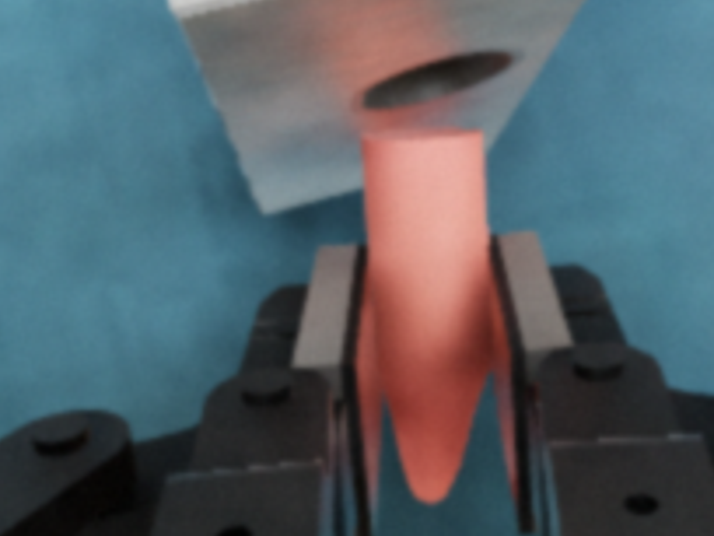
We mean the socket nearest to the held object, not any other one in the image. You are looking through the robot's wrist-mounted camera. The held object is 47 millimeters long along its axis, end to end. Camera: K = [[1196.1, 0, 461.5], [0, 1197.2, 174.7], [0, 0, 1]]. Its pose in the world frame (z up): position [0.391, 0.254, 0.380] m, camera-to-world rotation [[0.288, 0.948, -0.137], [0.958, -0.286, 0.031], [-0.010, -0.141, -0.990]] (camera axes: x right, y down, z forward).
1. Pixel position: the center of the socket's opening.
[435, 80]
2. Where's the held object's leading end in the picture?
[420, 133]
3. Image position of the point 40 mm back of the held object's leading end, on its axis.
[436, 440]
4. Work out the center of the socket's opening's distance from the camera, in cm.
13.9 cm
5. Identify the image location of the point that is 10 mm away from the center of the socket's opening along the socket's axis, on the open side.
[460, 162]
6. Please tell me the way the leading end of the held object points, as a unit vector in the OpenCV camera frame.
[-0.05, -0.99, -0.12]
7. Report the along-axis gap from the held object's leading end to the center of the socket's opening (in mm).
3.1 mm
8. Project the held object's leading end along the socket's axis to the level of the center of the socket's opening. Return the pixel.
[413, 110]
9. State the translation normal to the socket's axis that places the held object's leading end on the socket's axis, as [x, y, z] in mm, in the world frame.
[0.0, 3.3, 12.8]
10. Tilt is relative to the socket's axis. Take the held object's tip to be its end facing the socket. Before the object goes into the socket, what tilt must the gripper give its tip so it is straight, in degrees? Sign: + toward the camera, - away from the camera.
-15.4°
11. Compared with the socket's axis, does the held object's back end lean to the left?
yes
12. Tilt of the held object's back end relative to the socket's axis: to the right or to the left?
left
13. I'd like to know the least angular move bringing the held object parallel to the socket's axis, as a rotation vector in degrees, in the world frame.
[0, -15, 14]
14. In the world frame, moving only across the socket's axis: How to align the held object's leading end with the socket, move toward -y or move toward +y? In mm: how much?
+y, 3.3 mm
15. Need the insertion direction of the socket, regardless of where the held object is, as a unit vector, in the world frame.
[-1.00, 0.00, 0.00]
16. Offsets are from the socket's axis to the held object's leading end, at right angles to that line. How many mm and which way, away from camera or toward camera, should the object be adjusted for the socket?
12.7 mm toward the camera.
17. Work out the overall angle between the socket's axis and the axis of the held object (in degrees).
20.6°
